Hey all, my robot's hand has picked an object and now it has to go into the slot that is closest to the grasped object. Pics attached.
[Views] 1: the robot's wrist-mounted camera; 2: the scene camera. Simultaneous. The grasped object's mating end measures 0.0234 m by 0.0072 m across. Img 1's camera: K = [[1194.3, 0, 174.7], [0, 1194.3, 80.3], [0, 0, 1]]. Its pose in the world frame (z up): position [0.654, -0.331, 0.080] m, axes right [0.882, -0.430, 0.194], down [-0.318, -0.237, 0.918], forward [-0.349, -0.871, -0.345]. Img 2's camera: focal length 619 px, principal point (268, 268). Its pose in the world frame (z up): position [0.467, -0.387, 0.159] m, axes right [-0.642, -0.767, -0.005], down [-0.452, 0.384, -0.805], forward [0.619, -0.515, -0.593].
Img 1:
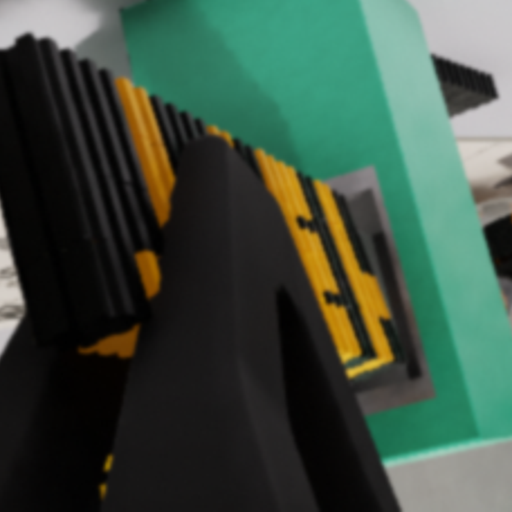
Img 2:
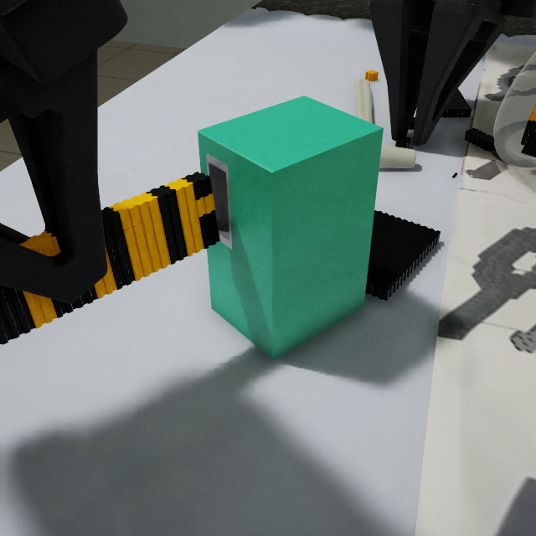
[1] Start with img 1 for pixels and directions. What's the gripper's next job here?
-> Turn the object 7° clockwise, as seen from its rear end. Then push it straight in.
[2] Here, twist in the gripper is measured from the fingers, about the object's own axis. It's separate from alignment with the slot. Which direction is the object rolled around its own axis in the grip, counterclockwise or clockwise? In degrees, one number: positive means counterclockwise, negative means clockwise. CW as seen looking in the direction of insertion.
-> 7
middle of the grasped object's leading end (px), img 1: (353, 286)
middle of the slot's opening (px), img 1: (363, 289)
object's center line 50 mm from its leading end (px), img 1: (190, 232)
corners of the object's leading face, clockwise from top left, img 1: (300, 215), (346, 195), (410, 363), (361, 382)
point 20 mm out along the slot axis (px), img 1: (313, 274)
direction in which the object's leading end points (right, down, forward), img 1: [0.44, 0.25, 0.86]
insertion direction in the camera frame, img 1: [0.43, 0.24, 0.87]
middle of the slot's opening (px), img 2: (219, 202)
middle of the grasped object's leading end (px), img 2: (210, 206)
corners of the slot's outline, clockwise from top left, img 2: (208, 161), (226, 172), (229, 241), (213, 229)
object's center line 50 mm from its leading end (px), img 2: (66, 268)
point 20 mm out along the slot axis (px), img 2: (167, 223)
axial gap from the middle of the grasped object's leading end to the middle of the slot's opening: 4 mm
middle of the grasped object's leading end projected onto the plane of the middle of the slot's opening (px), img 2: (219, 202)
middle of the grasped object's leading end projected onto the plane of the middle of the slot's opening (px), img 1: (362, 289)
